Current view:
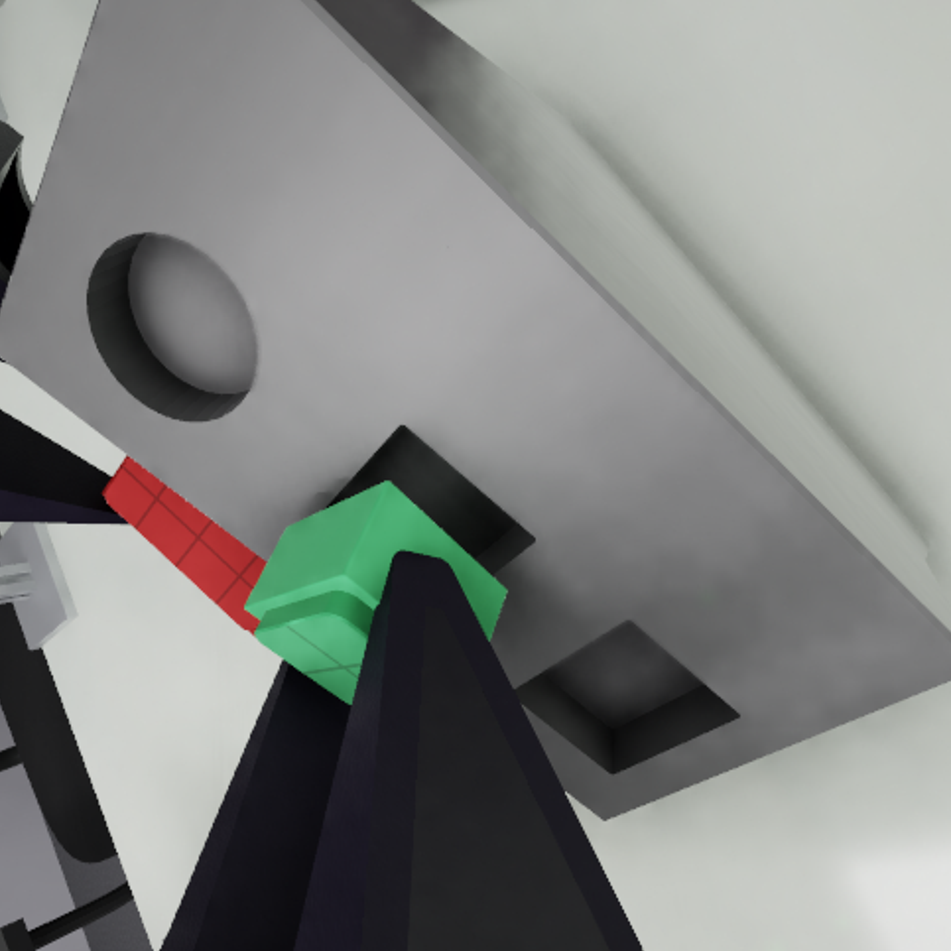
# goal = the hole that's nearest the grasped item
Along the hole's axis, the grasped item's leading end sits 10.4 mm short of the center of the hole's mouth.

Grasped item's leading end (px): (392, 557)
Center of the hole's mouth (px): (414, 535)
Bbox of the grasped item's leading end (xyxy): [285, 479, 509, 616]
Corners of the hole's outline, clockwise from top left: (401, 422), (537, 539), (425, 628), (303, 531)
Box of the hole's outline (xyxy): [303, 422, 537, 628]
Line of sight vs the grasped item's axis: 59 degrees
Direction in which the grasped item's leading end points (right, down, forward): [0.36, -0.81, 0.47]
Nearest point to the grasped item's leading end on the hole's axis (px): (402, 565)
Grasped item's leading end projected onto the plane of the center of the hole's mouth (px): (405, 528)

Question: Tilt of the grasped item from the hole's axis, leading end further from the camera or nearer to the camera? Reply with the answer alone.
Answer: Nearer

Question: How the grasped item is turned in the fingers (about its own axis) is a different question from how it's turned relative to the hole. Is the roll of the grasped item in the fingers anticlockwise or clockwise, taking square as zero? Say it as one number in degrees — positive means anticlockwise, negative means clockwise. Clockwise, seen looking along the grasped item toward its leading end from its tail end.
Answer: -10

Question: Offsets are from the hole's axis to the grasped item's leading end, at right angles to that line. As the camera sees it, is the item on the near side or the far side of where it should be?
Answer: the near side

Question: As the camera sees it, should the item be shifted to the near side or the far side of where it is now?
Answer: the far side

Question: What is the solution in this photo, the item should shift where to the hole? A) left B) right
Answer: B

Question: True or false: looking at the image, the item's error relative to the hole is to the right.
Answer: False

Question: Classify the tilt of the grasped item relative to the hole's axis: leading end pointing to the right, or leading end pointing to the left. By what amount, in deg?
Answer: 0 degrees

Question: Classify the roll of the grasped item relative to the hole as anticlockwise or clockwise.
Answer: Clockwise

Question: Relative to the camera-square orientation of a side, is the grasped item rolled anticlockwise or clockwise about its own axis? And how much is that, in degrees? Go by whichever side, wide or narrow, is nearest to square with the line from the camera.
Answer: Clockwise, 30 degrees
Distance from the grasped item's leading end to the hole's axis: 2 mm
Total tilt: 21 degrees
